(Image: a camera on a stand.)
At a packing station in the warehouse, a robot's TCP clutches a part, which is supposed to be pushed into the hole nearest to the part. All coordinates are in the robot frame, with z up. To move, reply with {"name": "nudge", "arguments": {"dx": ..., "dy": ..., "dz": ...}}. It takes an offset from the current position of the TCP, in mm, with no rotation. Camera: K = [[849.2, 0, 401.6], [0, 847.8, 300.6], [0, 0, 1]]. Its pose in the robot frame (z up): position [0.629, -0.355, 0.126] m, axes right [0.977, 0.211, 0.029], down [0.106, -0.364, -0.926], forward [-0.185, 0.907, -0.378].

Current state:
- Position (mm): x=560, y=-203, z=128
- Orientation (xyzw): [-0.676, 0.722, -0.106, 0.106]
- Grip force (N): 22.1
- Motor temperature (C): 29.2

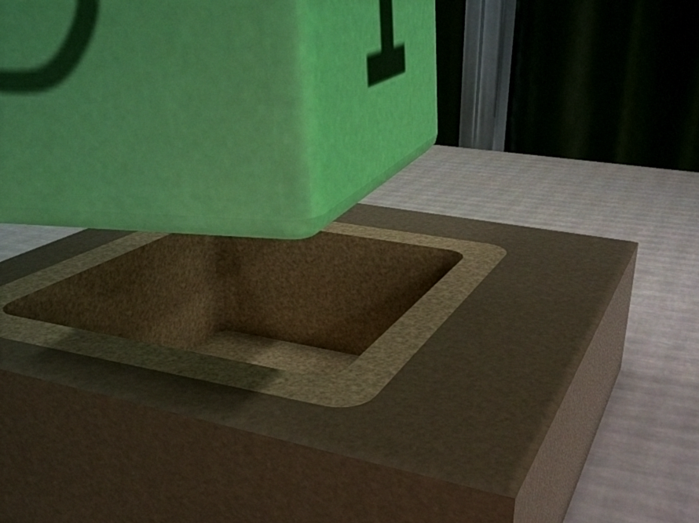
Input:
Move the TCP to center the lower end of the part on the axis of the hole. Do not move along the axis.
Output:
{"name": "nudge", "arguments": {"dx": 1, "dy": 17, "dz": 0}}
